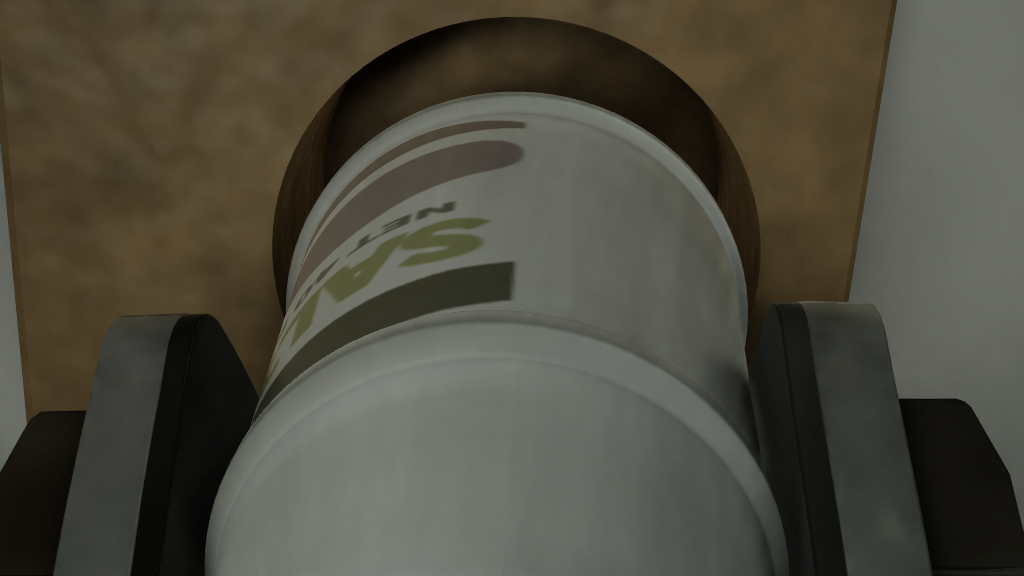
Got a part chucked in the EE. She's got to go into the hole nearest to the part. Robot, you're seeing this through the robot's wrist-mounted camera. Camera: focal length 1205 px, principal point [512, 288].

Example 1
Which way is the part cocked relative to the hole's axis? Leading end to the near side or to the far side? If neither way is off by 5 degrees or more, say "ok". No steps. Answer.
ok
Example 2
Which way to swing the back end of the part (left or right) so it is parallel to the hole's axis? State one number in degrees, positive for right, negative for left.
0
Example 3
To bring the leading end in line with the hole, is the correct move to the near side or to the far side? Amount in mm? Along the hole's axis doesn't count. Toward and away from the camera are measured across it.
near side, 4.4 mm
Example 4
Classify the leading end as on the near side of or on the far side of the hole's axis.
far side
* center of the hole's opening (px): [515, 264]
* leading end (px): [516, 315]
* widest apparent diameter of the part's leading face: 453 px
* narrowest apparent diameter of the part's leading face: 420 px
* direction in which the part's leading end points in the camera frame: [0.03, -0.35, 0.94]
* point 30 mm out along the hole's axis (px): [506, 388]
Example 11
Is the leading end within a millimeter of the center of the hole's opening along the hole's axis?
no
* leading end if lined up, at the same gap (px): [514, 274]
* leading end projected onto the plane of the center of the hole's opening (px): [516, 304]
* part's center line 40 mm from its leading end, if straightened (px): [503, 525]
